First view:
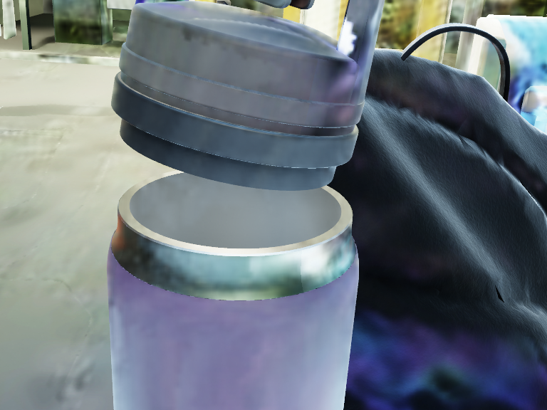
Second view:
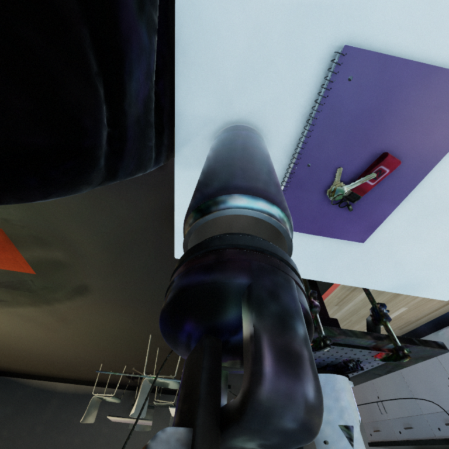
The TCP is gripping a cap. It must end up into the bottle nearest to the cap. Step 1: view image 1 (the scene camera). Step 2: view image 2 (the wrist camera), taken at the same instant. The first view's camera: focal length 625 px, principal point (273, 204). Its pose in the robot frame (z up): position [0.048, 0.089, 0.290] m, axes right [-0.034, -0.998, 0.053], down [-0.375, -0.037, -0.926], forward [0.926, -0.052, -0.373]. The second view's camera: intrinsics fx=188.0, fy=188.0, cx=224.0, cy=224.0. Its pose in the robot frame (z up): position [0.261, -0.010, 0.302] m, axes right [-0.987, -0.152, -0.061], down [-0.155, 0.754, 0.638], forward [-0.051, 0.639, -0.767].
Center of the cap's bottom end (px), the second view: (235, 277)
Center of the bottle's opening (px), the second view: (236, 253)

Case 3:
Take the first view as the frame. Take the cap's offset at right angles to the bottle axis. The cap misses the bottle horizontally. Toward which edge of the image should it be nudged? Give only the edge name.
right

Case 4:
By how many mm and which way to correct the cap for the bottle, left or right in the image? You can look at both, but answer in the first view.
3.0 mm right
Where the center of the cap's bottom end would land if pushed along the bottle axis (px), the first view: (227, 202)
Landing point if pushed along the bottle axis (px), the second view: (236, 256)
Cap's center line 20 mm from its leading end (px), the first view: (242, 89)

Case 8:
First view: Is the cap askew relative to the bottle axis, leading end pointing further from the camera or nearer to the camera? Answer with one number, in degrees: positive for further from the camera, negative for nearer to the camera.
-2

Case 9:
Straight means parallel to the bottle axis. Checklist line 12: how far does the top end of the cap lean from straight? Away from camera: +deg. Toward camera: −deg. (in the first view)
2°
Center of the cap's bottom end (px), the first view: (229, 150)

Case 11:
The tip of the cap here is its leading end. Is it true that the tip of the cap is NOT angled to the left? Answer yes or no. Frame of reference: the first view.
no

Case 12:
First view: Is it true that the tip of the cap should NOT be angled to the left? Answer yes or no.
yes
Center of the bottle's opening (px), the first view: (236, 202)
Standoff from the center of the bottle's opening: 18.2 mm
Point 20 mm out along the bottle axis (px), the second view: (236, 277)
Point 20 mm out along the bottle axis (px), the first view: (238, 145)
